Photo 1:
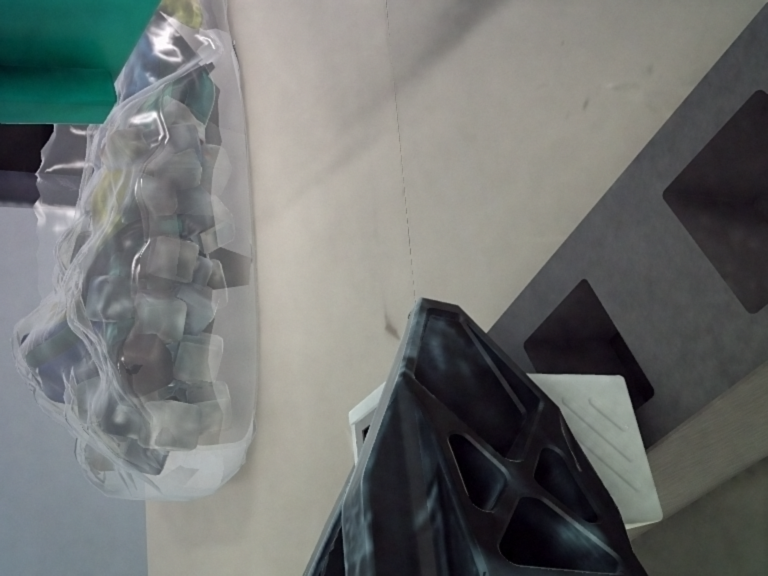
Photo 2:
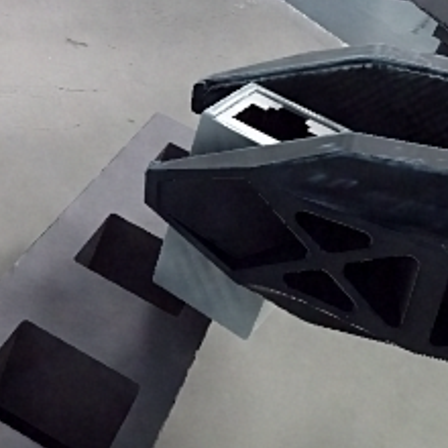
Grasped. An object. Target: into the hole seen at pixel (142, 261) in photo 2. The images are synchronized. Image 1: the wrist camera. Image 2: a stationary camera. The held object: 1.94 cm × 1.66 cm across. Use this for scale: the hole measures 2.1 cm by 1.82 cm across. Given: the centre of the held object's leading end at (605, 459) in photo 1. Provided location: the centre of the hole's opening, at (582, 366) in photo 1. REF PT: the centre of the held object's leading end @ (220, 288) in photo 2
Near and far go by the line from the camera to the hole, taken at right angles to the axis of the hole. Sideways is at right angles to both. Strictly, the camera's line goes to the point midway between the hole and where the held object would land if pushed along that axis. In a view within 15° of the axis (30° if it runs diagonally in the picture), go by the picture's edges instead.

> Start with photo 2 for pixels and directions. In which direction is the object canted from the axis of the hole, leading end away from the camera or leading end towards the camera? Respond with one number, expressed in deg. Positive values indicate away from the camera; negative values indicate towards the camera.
3
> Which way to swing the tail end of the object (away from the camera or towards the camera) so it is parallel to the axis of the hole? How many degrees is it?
3° away
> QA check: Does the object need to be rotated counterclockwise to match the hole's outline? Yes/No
Yes
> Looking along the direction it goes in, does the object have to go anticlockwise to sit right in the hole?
Yes
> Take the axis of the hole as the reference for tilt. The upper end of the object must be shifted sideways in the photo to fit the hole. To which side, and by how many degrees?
Right, 7°
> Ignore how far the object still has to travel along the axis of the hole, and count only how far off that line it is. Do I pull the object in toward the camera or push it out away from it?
Push it out away from the camera, 1.6 mm.
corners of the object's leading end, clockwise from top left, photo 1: (554, 409), (626, 373), (667, 520), (585, 540)
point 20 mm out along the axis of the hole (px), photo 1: (479, 373)
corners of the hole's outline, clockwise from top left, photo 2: (111, 211), (206, 263), (177, 318), (72, 259)
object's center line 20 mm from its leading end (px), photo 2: (252, 199)
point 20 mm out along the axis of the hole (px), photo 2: (182, 176)
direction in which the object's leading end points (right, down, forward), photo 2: [-0.21, 0.81, 0.54]
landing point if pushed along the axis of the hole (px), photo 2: (211, 303)
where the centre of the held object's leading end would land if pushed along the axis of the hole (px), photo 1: (624, 455)
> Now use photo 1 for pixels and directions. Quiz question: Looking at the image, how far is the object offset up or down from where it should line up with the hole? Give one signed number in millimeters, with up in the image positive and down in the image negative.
-13.6 mm
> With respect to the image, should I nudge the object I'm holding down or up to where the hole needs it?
up
